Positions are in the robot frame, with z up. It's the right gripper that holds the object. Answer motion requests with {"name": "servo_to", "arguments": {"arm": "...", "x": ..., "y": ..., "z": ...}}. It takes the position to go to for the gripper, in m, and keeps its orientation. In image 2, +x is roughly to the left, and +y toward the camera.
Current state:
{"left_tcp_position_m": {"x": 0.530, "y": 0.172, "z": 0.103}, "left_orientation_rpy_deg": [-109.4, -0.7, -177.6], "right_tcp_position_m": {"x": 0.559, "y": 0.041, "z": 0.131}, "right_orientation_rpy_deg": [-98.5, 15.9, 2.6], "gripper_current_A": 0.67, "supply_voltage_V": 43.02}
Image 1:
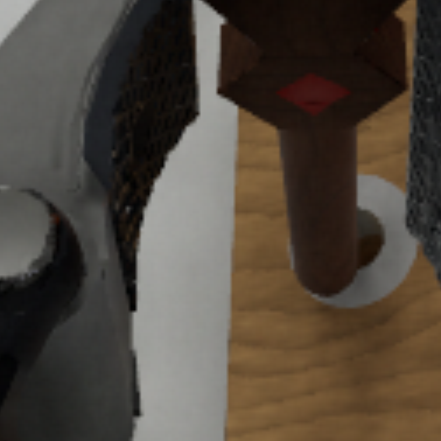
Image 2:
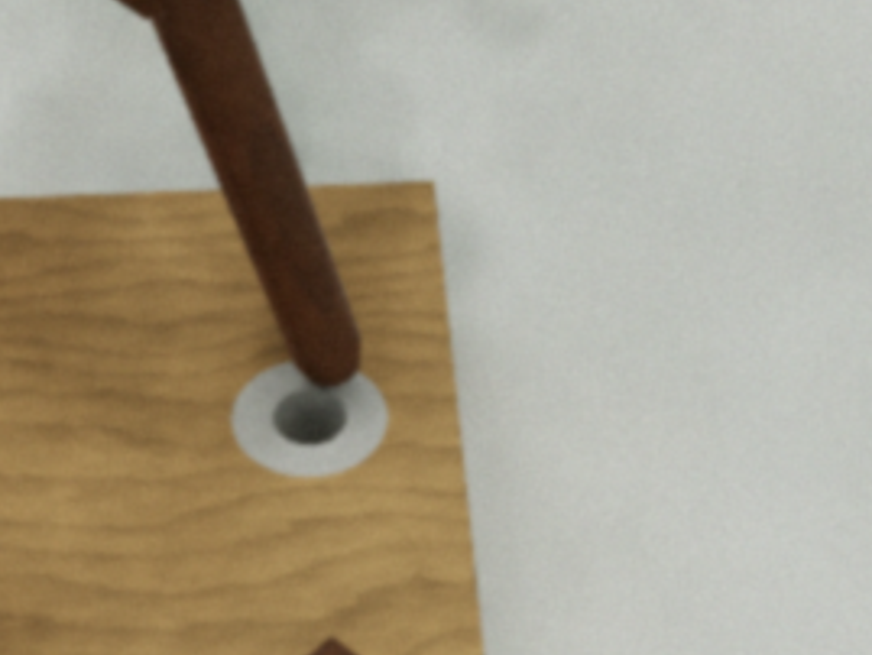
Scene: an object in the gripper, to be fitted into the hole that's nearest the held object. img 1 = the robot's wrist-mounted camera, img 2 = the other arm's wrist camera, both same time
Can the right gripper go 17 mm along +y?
{"name": "servo_to", "arguments": {"arm": "right", "x": 0.559, "y": 0.058, "z": 0.131}}

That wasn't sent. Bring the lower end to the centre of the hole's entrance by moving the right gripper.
{"name": "servo_to", "arguments": {"arm": "right", "x": 0.563, "y": 0.048, "z": 0.128}}
